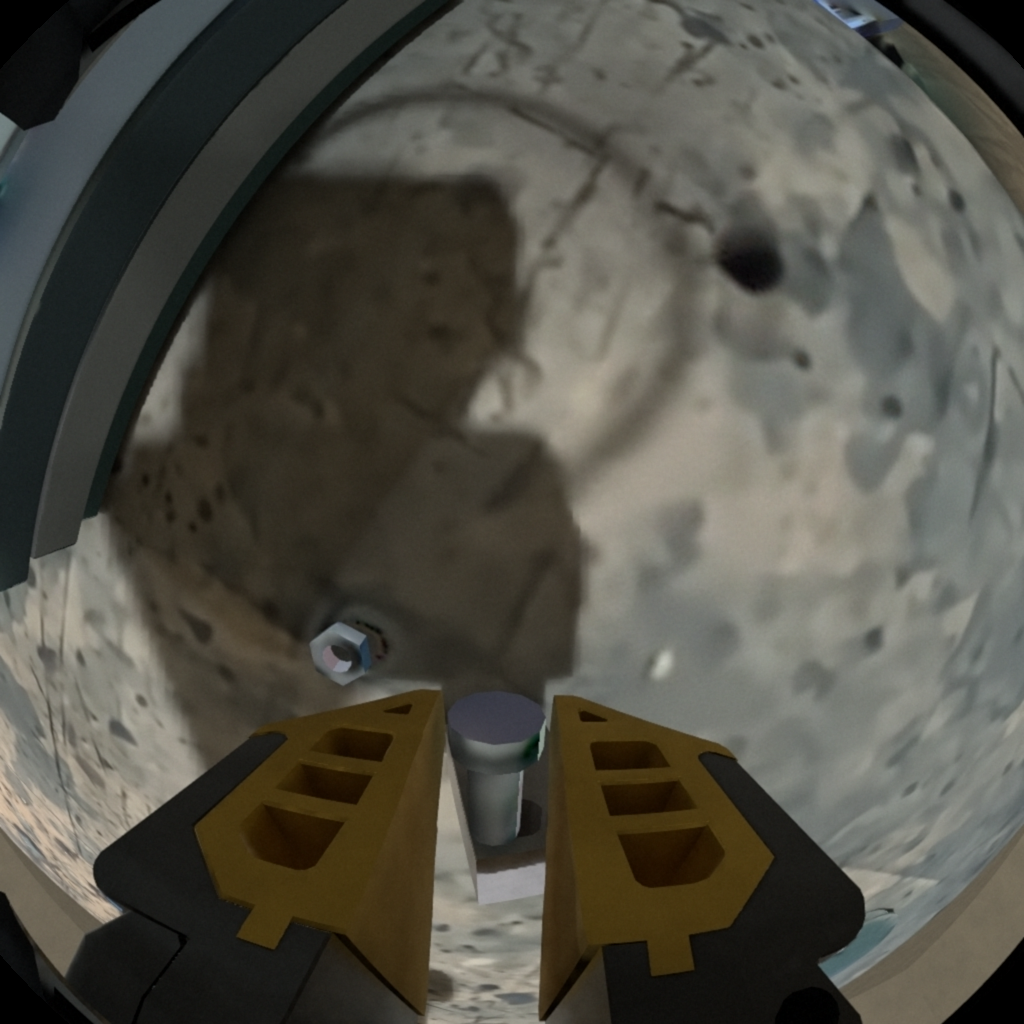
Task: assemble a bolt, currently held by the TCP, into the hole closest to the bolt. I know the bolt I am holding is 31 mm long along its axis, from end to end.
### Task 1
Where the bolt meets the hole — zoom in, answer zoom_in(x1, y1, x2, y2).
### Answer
zoom_in(330, 650, 600, 920)
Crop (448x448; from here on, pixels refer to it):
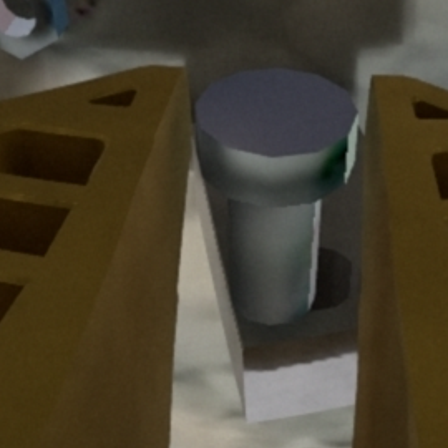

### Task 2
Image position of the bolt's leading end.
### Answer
(271, 294)

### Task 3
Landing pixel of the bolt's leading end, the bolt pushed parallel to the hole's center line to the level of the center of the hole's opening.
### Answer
(271, 304)

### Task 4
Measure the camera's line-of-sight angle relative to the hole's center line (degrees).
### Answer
41

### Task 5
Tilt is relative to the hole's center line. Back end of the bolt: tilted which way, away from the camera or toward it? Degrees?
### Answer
Away from the camera, 2°

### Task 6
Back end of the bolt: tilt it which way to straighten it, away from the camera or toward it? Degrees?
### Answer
Toward the camera, 2°

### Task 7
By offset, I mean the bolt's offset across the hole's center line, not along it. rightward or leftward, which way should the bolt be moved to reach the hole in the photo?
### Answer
rightward

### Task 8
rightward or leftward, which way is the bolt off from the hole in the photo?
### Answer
leftward

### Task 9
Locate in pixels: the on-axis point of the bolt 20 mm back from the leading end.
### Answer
(274, 184)

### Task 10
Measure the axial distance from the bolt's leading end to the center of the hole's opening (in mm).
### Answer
2

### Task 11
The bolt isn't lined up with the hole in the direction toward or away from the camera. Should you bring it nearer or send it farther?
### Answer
Farther

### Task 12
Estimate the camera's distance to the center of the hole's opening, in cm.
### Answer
11.3 cm

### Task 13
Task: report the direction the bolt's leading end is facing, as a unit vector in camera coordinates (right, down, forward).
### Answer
[-0.04, 0.99, 0.16]

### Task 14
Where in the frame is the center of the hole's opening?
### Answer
(312, 277)
